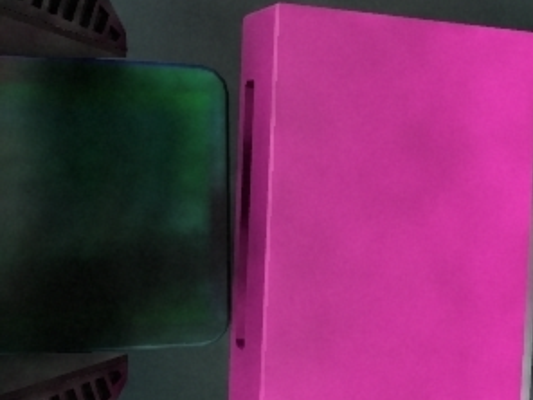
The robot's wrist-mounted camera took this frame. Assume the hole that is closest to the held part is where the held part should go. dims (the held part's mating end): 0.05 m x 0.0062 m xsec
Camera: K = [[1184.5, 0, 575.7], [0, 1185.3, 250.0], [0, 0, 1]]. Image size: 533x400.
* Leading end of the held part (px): x=226, y=206
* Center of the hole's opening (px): x=244, y=215
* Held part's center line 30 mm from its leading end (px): x=46, y=205
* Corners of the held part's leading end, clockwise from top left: x=221, y=79, x=229, y=75, x=231, y=335, x=223, y=332
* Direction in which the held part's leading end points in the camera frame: [0.87, -0.01, 0.49]
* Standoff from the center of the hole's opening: 5.3 mm
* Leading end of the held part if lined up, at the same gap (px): x=216, y=214
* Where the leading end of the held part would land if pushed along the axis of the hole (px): x=255, y=207

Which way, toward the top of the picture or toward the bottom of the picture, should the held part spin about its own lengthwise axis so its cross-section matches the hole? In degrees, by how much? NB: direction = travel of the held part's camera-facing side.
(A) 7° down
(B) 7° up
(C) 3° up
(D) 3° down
D

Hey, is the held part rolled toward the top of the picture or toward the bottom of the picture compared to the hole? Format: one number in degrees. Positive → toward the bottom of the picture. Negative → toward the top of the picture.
-3

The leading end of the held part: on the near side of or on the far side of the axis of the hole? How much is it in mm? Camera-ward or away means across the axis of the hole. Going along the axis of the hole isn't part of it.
Near side, 8.8 mm

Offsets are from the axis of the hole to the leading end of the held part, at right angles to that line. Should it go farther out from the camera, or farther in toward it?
Farther out from the camera, 8.8 mm.

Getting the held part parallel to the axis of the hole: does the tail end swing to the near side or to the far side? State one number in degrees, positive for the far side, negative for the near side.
+1

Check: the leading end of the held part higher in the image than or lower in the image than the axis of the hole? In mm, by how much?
Higher, 1.5 mm
